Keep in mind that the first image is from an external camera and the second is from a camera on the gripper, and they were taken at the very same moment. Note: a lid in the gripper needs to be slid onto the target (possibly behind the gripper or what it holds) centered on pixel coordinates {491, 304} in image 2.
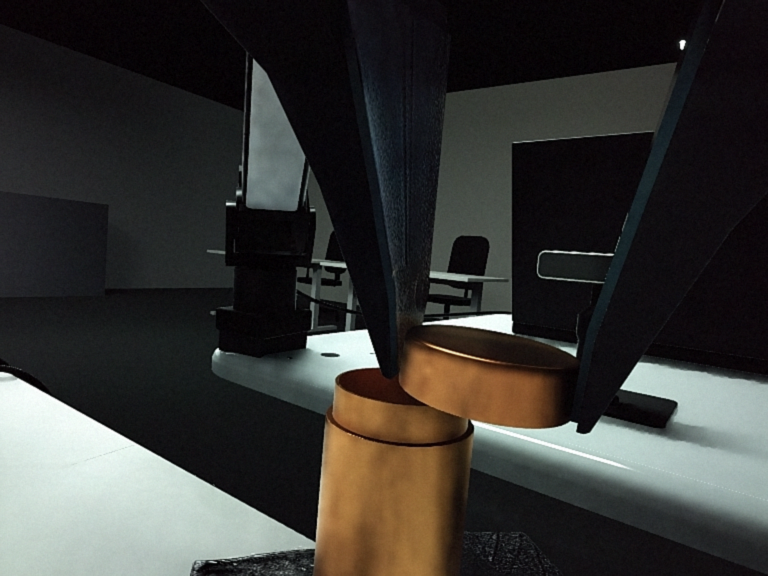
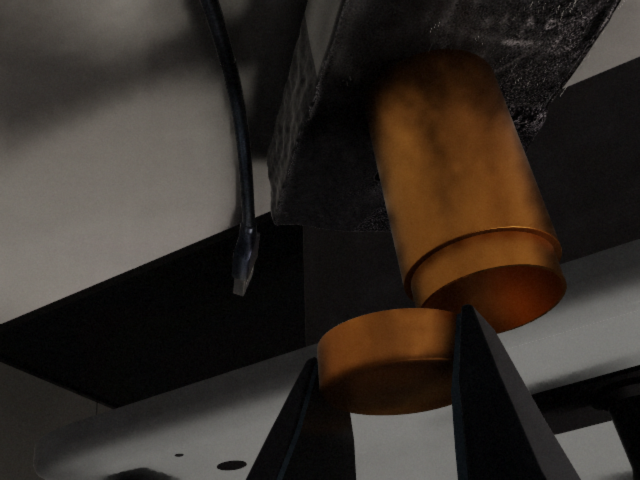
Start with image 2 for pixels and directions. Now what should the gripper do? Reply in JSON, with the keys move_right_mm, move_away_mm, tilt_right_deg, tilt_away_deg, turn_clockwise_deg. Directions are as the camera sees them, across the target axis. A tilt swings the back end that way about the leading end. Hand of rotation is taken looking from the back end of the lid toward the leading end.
{"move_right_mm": 20.6, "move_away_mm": -1.3, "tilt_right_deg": 4, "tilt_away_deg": -1, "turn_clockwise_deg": 0}
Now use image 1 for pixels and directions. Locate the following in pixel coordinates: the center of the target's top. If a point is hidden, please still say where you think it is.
x=402, y=383
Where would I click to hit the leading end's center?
x=482, y=393
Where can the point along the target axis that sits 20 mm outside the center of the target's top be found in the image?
x=410, y=295
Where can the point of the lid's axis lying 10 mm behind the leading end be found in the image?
x=491, y=344
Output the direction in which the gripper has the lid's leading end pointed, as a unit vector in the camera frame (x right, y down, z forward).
[-0.15, 0.98, 0.10]
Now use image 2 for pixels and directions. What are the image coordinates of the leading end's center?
x=397, y=343
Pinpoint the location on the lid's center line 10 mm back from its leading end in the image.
x=403, y=389
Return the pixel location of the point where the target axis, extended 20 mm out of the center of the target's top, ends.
x=519, y=397
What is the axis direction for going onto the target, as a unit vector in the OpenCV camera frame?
[-0.12, -0.82, 0.56]
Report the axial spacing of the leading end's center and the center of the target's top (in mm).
3.2 mm
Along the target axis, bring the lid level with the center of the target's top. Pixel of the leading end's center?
x=394, y=329
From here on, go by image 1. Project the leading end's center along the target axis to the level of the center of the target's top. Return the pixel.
x=481, y=409
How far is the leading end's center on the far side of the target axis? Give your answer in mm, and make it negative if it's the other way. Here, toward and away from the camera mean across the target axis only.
-12.1
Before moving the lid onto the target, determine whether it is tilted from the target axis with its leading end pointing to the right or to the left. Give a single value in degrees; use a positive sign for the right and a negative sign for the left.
-4
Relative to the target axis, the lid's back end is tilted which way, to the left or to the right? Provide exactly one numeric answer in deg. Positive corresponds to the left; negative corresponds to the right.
-4
